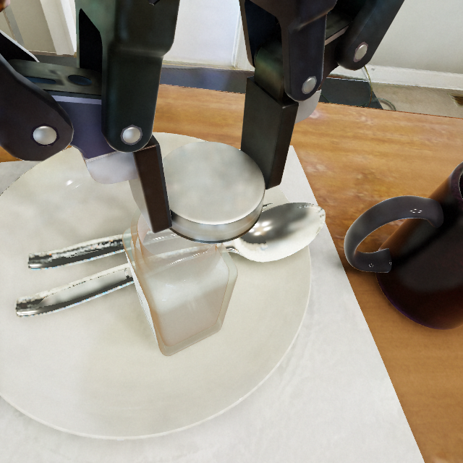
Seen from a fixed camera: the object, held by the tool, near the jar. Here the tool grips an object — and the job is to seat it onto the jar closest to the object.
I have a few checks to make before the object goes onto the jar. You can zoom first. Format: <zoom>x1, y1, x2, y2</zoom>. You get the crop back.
<zoom>60, 40, 340, 320</zoom>
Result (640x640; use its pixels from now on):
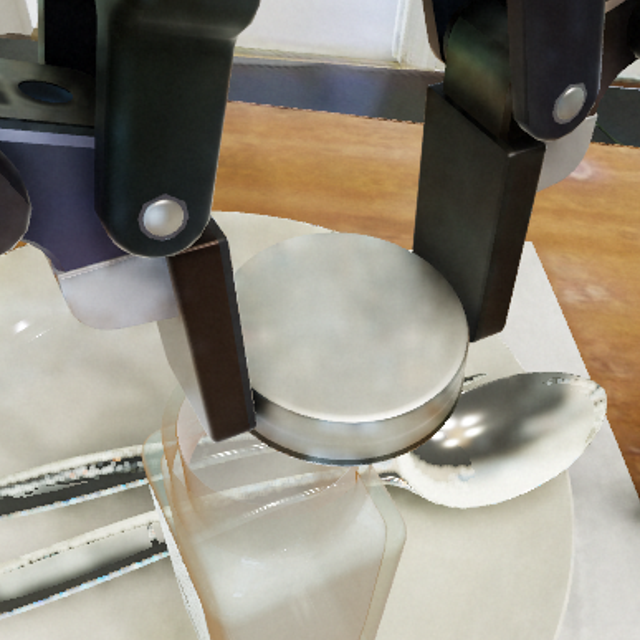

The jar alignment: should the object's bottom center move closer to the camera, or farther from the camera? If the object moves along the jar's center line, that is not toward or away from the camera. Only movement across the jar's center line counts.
closer

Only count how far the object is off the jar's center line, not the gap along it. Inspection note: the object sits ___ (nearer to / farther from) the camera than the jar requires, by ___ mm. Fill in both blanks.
Farther from, 9 mm

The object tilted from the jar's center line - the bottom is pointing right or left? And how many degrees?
0°
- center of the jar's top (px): (271, 423)
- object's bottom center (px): (340, 361)
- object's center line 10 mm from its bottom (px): (344, 323)
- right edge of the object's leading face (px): (462, 367)
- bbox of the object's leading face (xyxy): [214, 272, 463, 468]
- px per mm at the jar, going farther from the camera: 4.7
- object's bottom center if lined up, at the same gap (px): (270, 402)
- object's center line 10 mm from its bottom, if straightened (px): (344, 323)
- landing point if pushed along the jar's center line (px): (338, 383)
